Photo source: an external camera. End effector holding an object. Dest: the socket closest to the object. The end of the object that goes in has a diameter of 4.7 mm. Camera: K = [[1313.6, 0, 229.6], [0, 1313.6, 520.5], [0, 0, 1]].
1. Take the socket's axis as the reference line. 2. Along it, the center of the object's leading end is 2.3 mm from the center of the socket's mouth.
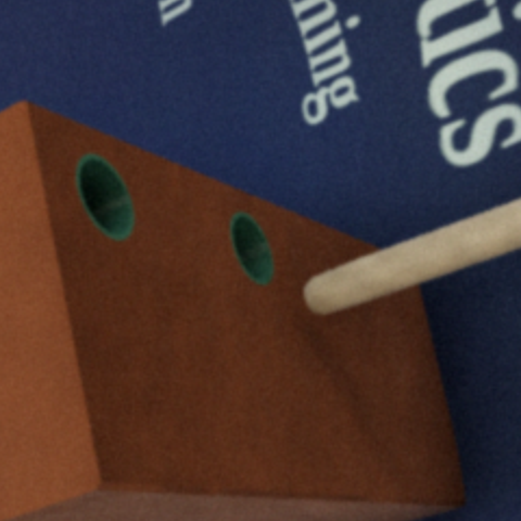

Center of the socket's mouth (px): (252, 248)
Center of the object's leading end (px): (310, 298)
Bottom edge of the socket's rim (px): (264, 280)
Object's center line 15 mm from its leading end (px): (435, 254)
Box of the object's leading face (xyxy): [301, 280, 319, 317]
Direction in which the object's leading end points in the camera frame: [-0.86, 0.24, 0.45]
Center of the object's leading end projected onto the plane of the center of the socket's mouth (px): (293, 305)
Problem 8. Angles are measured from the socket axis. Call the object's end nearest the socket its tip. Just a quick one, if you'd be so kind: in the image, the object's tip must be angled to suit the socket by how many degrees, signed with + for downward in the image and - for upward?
+2°
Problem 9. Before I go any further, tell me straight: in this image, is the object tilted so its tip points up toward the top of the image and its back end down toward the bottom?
Yes
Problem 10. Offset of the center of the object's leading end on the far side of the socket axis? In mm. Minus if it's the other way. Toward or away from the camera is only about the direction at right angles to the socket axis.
+4
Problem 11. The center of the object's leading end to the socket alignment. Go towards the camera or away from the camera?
Towards
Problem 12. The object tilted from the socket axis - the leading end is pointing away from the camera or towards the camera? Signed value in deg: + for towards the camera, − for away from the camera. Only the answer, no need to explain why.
+4
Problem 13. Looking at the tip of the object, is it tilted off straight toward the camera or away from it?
Toward
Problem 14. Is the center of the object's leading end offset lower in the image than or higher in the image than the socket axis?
Lower
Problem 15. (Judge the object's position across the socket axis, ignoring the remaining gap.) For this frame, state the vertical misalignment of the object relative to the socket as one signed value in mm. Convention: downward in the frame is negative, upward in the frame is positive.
-7 mm
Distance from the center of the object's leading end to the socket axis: 9 mm
